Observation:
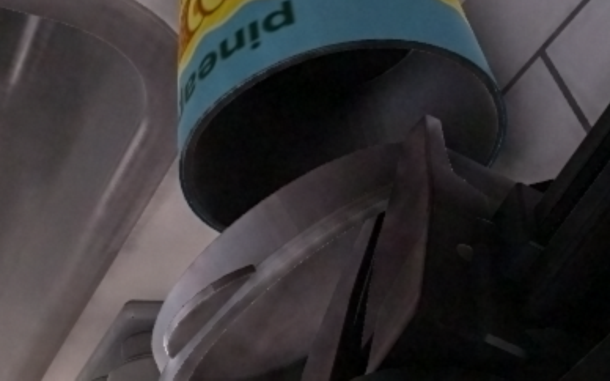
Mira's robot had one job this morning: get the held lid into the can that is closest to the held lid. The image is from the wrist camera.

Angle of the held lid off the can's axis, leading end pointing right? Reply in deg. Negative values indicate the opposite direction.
-19
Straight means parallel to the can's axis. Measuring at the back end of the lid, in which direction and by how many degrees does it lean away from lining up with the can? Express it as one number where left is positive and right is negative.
-19°
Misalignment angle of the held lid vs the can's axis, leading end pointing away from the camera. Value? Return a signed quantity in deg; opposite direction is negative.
-2
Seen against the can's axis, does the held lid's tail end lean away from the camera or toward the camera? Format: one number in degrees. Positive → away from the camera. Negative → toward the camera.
2
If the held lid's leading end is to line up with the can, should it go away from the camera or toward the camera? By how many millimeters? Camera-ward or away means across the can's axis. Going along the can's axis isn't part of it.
2.4 mm toward
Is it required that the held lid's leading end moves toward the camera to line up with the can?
yes
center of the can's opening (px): x=355, y=161
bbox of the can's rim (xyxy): [192, 47, 498, 245]
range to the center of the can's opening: 13.1 cm
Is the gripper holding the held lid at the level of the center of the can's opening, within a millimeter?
no
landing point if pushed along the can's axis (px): x=311, y=179
